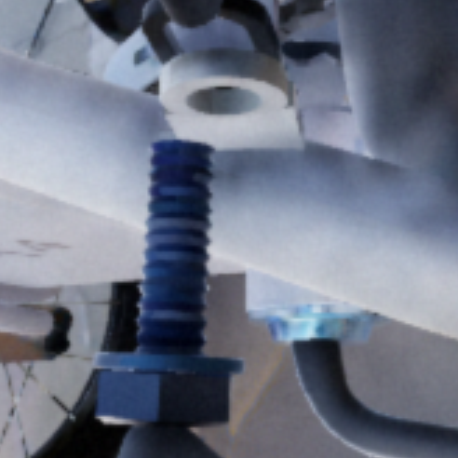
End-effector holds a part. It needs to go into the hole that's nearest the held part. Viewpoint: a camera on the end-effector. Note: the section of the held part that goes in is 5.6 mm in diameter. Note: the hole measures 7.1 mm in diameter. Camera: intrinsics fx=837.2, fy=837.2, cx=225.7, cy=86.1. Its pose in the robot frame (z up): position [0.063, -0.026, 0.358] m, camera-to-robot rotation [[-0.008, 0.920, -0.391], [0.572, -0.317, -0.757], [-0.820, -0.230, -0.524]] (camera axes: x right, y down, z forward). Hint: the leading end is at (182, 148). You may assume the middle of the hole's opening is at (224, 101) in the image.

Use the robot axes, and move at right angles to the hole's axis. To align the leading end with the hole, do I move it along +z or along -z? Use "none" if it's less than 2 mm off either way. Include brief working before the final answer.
Move right ≈ 3.6 mm, along [0.01, 0.54, -0.84]
Move farther from the camera ≈ 4.4 mm, along [0.01, -0.84, -0.54]
z: 3.6 × -0.84 + 4.4 × -0.54 = -5.4 mm
Answer: -z
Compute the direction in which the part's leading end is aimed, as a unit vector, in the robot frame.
[-1.00, 0.08, 0.01]
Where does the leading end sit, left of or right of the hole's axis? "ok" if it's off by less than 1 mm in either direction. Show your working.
Leading end at (182, 148), hole at (224, 101)
Gap along the axis ≈ 6.3 mm
Pushed straight in, it lands at (185, 81)
Its miss has a component of 39.1 px left
Scale that way ≈ 10.91 px/mm
Offset = 39.1 / 10.91 = 3.6 mm
Answer: left
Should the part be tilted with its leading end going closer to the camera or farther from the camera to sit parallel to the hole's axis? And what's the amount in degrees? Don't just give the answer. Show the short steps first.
If it were straight, the part would be seen about 71° from end-on
It's seen about 75° from end-on
Its tail end leans 75 - 71 = 4° farther from the camera, so its leading end points closer to the camera
Answer: 4° farther
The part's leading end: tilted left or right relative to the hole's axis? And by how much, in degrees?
1° right
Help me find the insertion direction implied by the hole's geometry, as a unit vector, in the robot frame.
[-1.00, 0.00, -0.02]
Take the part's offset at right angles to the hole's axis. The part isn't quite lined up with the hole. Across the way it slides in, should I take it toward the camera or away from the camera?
away
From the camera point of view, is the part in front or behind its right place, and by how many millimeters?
In front, 4.4 mm
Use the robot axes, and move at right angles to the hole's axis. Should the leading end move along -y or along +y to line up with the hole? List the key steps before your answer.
Move right ≈ 3.6 mm, along [0.01, 0.54, -0.84]
Move farther from the camera ≈ 4.4 mm, along [0.01, -0.84, -0.54]
y: 3.6 × 0.54 + 4.4 × -0.84 = -1.8 mm
Answer: -y
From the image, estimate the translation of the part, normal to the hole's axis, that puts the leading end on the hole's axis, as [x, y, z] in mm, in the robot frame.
[0.1, -1.8, -5.4]
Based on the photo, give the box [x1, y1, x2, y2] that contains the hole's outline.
[186, 86, 261, 115]
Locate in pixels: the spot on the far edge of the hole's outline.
(222, 115)
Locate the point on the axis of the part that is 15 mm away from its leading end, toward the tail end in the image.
(171, 329)
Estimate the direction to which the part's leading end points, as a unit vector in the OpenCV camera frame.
[0.04, -0.95, 0.32]
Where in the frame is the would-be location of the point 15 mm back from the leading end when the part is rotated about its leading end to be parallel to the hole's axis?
(174, 328)
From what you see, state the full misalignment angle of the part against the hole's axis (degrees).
5
